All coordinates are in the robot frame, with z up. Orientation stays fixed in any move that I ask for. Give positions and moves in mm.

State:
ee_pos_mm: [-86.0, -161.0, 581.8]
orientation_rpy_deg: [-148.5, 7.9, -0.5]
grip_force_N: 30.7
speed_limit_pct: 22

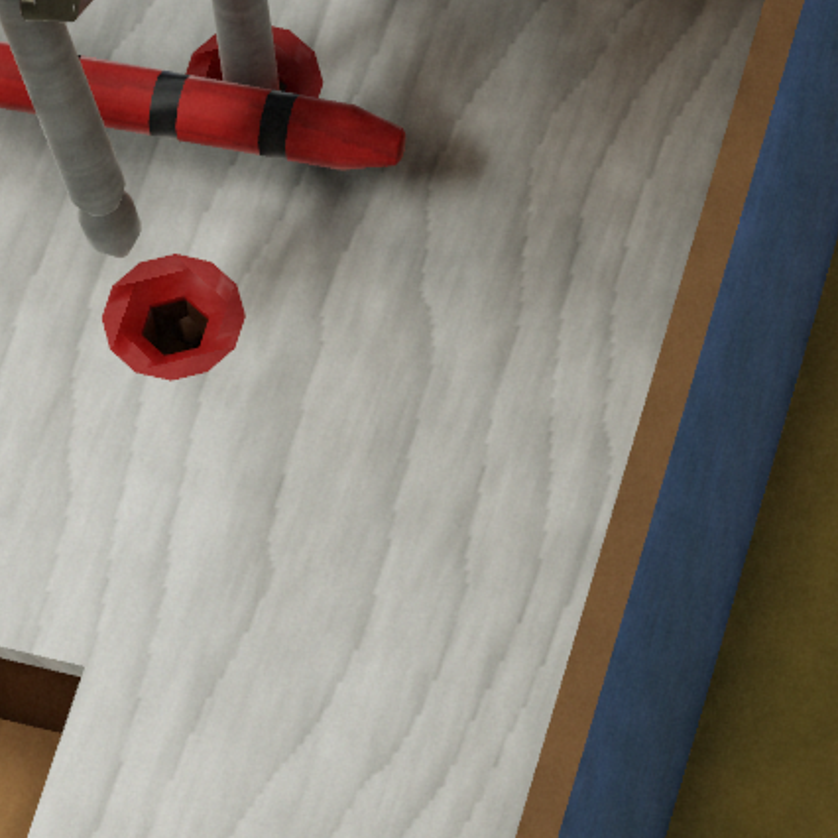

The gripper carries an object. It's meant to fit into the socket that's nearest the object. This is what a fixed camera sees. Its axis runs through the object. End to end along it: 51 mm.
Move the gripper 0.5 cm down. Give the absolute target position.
[-86.0, -161.0, 576.8]
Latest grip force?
30.7 N
